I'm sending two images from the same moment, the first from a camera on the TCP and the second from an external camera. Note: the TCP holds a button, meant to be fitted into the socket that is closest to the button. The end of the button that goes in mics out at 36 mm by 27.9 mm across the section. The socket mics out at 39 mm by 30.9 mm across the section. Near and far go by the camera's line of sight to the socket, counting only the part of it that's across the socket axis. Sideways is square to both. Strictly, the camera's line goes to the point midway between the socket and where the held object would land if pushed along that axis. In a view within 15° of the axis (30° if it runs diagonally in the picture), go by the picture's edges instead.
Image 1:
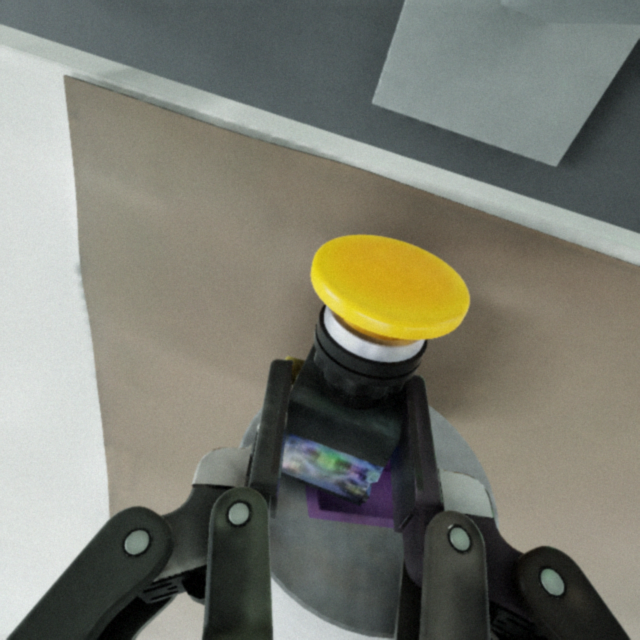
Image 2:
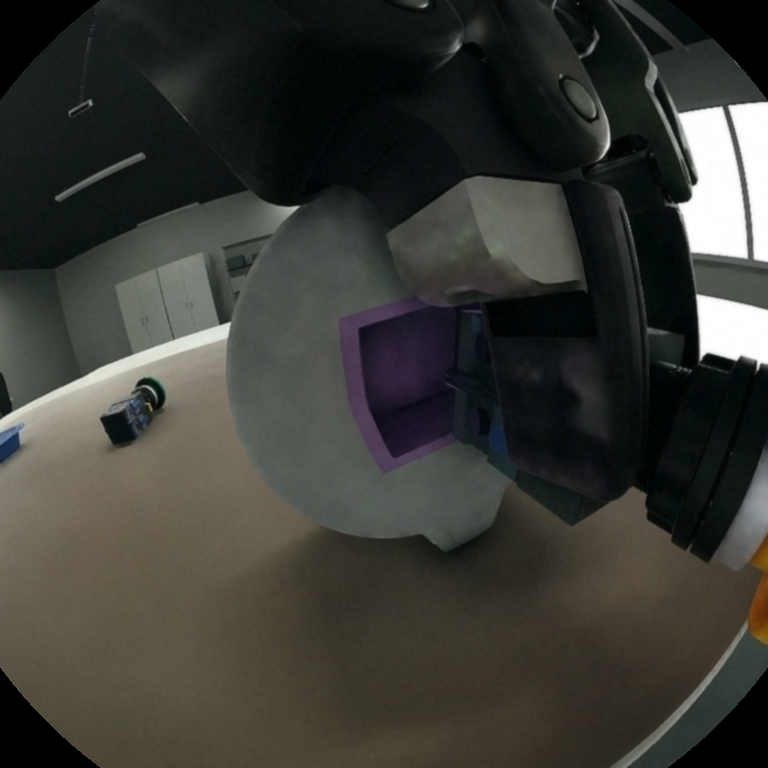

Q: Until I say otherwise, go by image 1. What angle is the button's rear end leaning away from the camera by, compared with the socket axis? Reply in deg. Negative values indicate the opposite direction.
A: 0
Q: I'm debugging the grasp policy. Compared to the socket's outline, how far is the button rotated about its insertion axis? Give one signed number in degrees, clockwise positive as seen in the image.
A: 15°
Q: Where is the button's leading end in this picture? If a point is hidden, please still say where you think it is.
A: [328, 454]
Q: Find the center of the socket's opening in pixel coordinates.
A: [369, 472]
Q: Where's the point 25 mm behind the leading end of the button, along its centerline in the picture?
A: [343, 410]
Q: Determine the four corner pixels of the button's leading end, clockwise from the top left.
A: [295, 408], [381, 440], [367, 509], [267, 470]
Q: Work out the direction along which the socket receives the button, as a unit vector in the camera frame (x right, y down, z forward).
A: [-0.19, 0.77, 0.61]
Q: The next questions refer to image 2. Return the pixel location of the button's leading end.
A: [502, 368]
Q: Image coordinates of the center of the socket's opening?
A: [447, 372]
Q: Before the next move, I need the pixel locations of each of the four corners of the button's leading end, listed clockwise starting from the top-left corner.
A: [446, 309], [552, 313], [541, 411], [439, 432]
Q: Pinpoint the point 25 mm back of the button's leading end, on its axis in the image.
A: [584, 398]
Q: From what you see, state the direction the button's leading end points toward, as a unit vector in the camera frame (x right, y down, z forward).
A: [-0.37, -0.26, 0.89]
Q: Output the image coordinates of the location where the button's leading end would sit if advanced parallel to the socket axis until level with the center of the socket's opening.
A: [499, 367]
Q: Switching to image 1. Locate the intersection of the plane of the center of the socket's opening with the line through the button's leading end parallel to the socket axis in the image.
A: [327, 456]
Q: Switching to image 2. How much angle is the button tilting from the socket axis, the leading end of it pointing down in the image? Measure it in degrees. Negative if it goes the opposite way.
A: 0
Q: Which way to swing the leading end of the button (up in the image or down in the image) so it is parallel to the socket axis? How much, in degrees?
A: 0°
